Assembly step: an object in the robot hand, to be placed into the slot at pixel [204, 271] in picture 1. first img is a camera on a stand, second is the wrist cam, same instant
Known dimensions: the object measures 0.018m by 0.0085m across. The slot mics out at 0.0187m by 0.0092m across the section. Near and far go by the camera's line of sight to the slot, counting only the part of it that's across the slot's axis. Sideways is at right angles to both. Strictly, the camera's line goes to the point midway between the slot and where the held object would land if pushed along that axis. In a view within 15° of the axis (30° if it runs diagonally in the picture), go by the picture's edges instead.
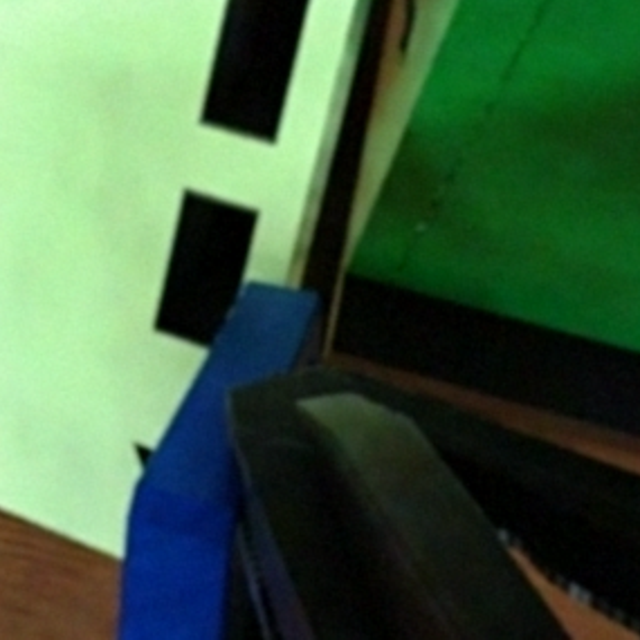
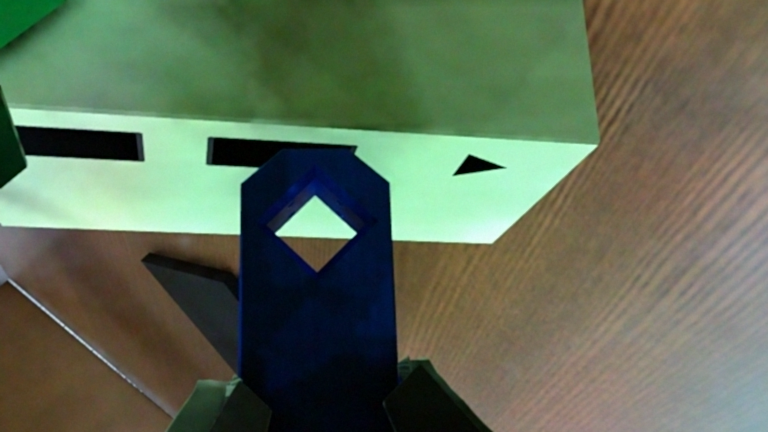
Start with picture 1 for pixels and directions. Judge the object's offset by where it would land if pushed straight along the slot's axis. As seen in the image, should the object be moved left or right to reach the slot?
Left

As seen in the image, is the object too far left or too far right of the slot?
Too far right

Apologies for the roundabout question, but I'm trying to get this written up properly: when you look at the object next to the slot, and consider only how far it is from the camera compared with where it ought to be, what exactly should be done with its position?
Move it closer to the camera

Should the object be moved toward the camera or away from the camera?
toward the camera

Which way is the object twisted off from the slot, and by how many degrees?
Counterclockwise, 8°

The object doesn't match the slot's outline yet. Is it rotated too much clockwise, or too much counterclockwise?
It's rotated too much counterclockwise.

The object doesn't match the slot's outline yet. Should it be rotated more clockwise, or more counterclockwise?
It should be rotated more clockwise.
